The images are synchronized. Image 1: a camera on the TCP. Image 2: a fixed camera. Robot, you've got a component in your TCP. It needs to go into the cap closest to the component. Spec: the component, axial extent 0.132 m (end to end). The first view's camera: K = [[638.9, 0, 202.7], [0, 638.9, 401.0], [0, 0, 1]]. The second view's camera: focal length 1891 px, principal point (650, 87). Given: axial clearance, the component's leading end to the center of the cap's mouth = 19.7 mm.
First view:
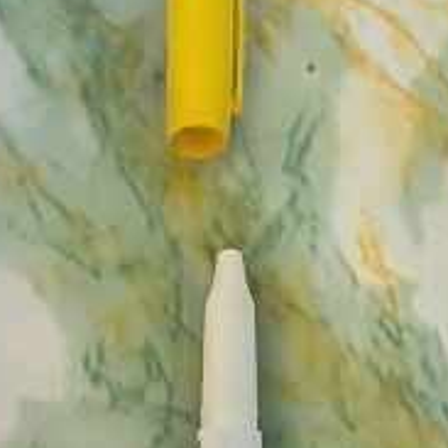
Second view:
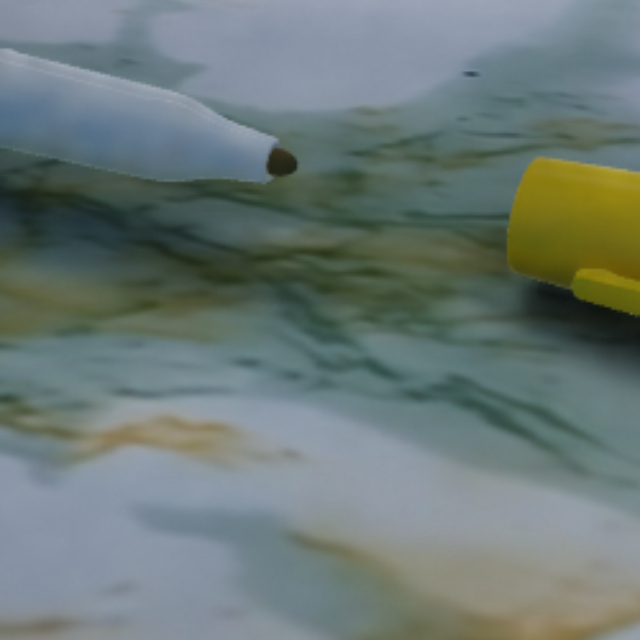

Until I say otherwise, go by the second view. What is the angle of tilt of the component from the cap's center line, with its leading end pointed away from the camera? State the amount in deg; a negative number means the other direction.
0

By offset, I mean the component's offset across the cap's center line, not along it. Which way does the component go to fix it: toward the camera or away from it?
Away from the camera, 5.8 mm.
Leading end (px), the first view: (230, 241)
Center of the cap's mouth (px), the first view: (198, 143)
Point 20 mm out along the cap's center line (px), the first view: (197, 247)
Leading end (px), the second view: (297, 166)
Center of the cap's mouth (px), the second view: (525, 214)
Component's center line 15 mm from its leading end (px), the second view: (144, 131)
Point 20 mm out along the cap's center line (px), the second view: (318, 168)
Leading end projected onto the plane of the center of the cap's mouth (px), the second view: (508, 213)
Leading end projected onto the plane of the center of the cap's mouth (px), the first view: (230, 137)
